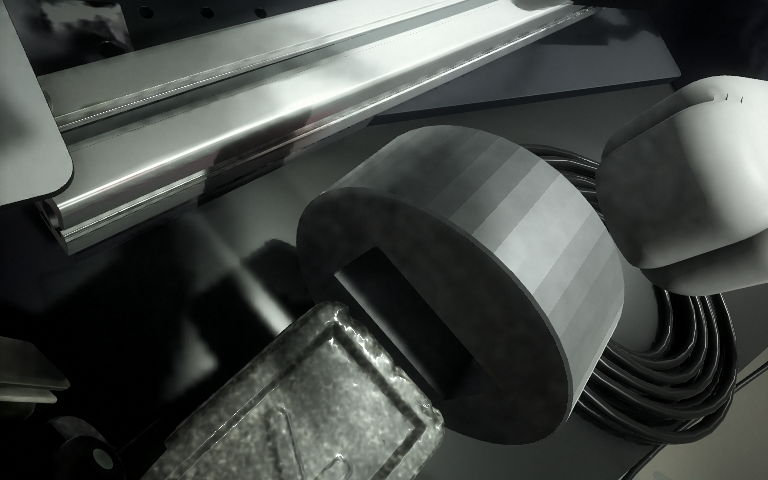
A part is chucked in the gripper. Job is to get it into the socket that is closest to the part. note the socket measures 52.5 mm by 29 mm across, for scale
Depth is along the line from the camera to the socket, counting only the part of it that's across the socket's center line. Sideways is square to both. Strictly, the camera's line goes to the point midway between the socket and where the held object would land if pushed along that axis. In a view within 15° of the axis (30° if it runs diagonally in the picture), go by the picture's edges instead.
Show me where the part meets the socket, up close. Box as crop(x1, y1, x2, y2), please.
crop(200, 110, 570, 480)
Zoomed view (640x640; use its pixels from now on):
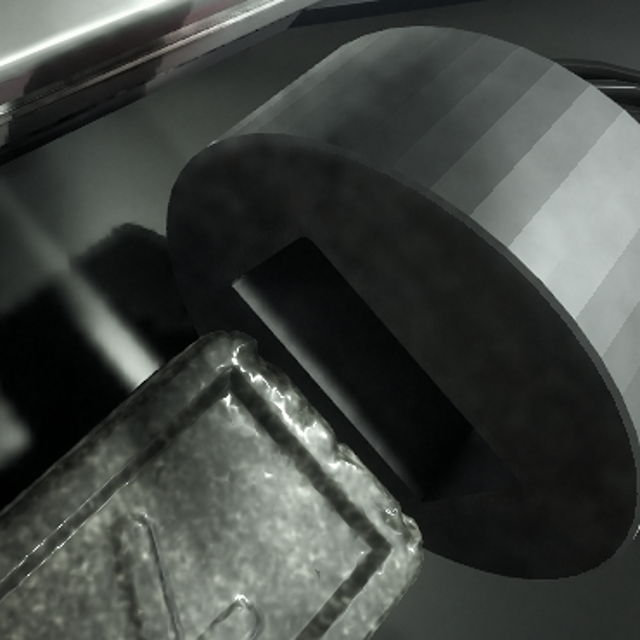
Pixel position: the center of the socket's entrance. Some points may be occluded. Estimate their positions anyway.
(367, 378)
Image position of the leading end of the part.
(309, 432)
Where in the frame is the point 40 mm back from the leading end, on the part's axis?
(134, 620)
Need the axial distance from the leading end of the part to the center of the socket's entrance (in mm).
8.4 mm
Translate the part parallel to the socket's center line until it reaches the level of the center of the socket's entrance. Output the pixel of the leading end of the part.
(338, 399)
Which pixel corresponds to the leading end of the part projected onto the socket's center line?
(337, 412)
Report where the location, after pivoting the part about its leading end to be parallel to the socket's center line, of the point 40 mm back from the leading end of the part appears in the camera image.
(141, 622)
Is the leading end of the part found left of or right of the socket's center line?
Left
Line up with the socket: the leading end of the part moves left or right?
Right
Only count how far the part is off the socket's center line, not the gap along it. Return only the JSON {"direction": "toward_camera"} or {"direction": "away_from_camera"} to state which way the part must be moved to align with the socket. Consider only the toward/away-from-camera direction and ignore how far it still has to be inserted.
{"direction": "toward_camera"}
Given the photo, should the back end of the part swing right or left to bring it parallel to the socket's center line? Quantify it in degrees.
Right, 1.5°
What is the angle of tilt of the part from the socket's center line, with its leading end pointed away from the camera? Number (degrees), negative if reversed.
-5.7
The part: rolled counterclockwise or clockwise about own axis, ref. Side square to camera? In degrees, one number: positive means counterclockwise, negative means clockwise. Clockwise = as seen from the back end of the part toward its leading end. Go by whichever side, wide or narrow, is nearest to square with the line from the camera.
-10.3
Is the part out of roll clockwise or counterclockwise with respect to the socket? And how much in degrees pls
Counterclockwise, 2.8°
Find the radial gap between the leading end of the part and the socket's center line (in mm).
12.4 mm
